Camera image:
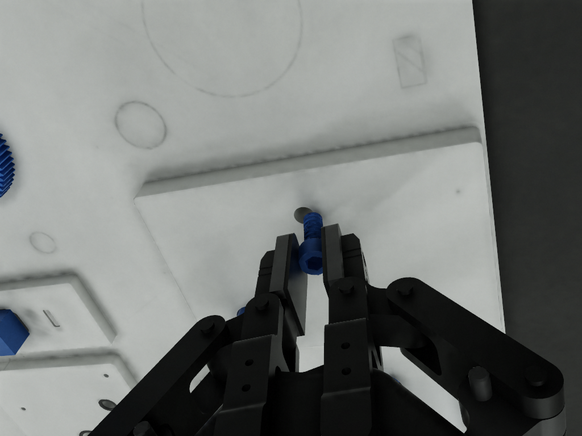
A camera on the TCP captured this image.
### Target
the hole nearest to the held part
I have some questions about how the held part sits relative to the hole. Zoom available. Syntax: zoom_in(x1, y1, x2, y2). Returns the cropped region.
zoom_in(270, 190, 370, 290)
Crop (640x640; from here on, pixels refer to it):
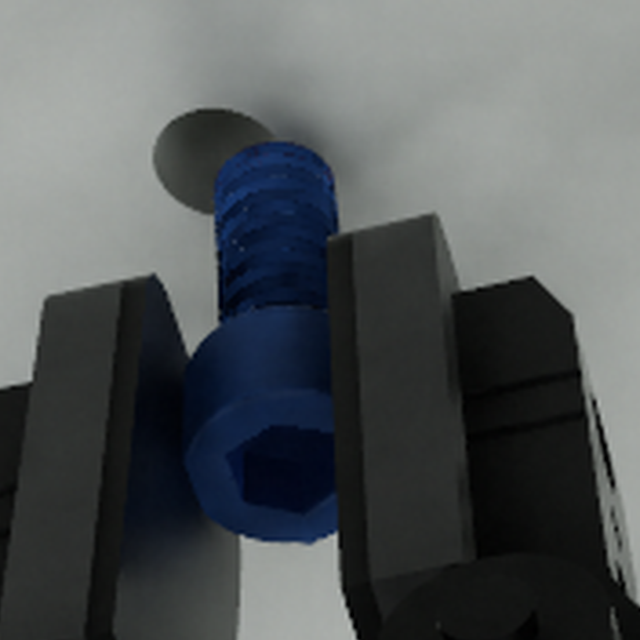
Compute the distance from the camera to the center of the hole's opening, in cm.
24.2 cm
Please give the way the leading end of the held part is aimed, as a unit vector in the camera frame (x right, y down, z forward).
[-0.01, -0.61, 0.80]
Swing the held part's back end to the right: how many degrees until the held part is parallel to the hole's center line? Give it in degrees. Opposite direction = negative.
-9
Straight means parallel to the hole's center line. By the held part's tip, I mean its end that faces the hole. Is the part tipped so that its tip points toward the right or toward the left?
Its tip points toward the left.
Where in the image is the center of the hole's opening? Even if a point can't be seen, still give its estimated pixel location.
(219,164)
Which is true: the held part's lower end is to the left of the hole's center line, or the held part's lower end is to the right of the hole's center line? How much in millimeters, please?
3.9 mm right
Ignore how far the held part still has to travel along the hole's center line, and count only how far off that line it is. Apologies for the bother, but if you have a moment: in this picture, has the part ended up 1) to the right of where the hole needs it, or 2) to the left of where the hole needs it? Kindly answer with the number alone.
1
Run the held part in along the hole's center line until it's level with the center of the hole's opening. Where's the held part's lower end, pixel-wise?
(277,166)
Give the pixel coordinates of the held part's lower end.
(273,185)
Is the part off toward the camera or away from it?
toward
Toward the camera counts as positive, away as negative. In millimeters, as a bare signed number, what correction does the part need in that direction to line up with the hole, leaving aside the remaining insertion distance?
-0.9
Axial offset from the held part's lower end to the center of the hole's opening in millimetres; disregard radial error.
2.1 mm
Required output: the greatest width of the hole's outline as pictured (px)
132
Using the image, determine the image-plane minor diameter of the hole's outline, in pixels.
104
